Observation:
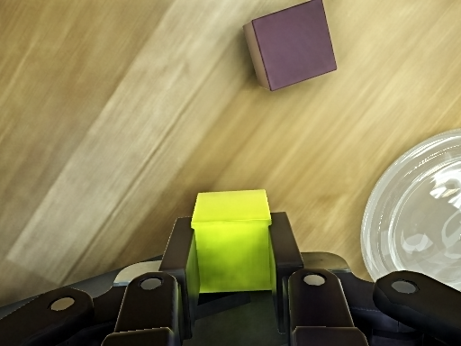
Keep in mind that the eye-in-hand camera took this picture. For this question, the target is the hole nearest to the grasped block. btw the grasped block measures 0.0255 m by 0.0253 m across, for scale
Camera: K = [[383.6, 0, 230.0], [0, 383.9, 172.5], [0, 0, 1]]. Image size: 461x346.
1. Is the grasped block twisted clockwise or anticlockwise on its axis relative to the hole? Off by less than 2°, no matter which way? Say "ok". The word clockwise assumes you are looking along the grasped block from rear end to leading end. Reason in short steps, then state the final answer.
Across its leading end, its midline runs from [201, 272] to [270, 269]
Matched to the hole, that would run from [200, 274] to [269, 267]
So it's rolled about 6° clockwise
Final answer: clockwise
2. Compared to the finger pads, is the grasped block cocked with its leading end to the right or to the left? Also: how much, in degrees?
0°
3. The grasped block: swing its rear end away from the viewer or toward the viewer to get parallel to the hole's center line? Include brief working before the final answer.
Leading end at [235, 270]
20 mm back along its center line: [232, 221]
If it were straight, that would be at [218, 223]
The difference has a component of 1.4 px toward the viewer
At about 1.21 px/mm, that's 1.4 / 1.21 = 1.2 mm
Its rear end leans asin(1.2 / 20) = 3° that way, so its leading end points away from the viewer
Final answer: away
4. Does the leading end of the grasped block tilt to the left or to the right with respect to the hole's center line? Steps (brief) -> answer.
Leading end at [235, 270]
20 mm back along its center line: [232, 221]
If it were straight, that would be at [218, 223]
The difference has a component of 13.2 px to the right
At about 2.85 px/mm, that's 13.2 / 2.85 = 4.6 mm
Its rear end leans asin(4.6 / 20) = 13° that way, so its leading end points to the left
Final answer: left
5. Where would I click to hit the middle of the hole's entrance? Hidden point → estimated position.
[207, 289]
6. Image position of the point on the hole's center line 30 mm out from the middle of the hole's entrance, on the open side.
[179, 219]
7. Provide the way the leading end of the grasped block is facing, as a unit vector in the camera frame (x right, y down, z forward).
[0.06, 0.94, 0.33]
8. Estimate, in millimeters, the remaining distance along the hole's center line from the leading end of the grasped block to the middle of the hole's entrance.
4.6 mm
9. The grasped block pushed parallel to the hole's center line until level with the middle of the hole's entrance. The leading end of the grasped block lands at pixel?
[239, 280]
